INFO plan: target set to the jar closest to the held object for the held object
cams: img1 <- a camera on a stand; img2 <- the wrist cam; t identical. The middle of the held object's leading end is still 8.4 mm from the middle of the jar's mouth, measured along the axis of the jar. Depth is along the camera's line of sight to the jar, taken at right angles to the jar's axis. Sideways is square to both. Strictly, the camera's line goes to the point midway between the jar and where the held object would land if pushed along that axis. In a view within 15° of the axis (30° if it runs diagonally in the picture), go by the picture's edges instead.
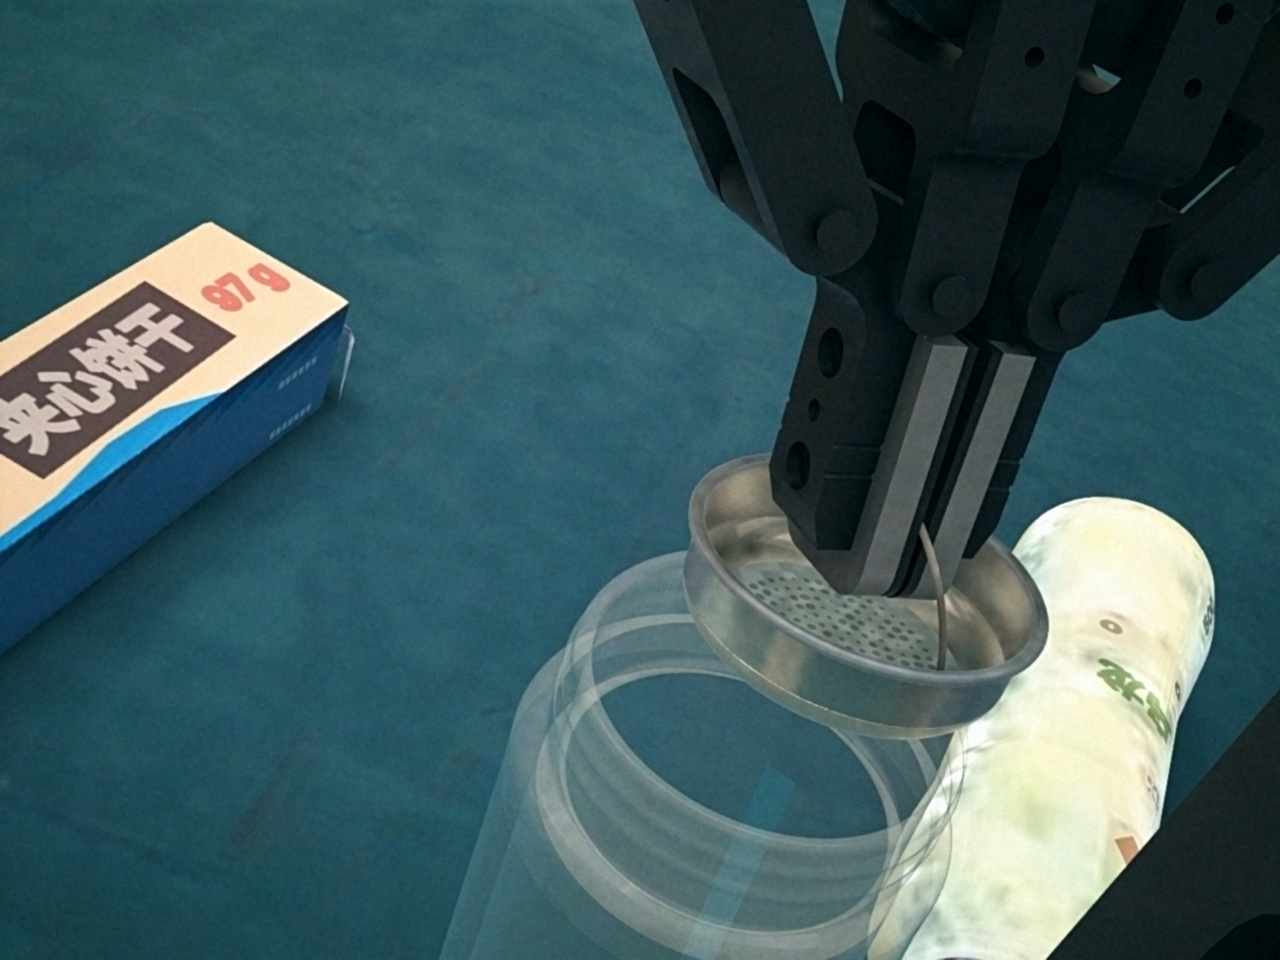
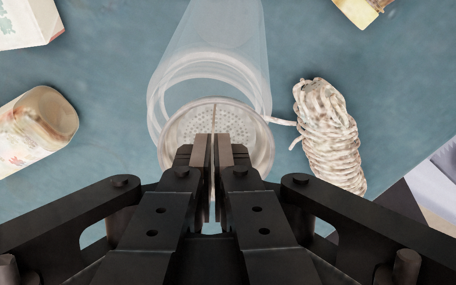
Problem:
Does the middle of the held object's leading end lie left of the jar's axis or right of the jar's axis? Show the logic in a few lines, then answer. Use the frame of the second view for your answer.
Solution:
Leading end at x=216, y=138, jar at x=205, y=127
Gap along the axis ≈ 8.4 mm
Pushed straight in, it lands at x=217, y=128
Its miss has a component of 12.4 px right
Scale that way ≈ 2.03 px/mm
Offset = 12.4 / 2.03 = 6.1 mm
=> right
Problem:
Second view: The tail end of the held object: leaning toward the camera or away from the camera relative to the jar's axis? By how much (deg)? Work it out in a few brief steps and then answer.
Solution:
Leading end at x=216, y=138
10 mm back along its center line: x=216, y=148
If it were straight, that would be at x=214, y=151
The difference has a component of 2.4 px toward the camera
At about 1.78 px/mm, that's 2.4 / 1.78 = 1.3 mm
Its tail end leans asin(1.3 / 10) = 7° that way, so its leading end points away from the camera
=> 7° toward
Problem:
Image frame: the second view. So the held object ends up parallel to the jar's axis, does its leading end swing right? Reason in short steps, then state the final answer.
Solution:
Leading end at x=216, y=138
10 mm back along its center line: x=216, y=148
If it were straight, that would be at x=214, y=151
The difference has a component of 1.4 px right
At about 2.22 px/mm, that's 1.4 / 2.22 = 0.6 mm
Its tail end leans asin(0.6 / 10) = 3° that way, so its leading end points left
=> yes
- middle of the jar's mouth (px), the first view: x=775, y=686
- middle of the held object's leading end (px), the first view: x=833, y=645
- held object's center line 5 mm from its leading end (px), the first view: x=845, y=617
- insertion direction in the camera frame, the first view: [-0.26, 0.75, 0.61]
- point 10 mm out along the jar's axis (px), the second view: x=203, y=139
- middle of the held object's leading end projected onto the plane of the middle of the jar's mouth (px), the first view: x=814, y=686
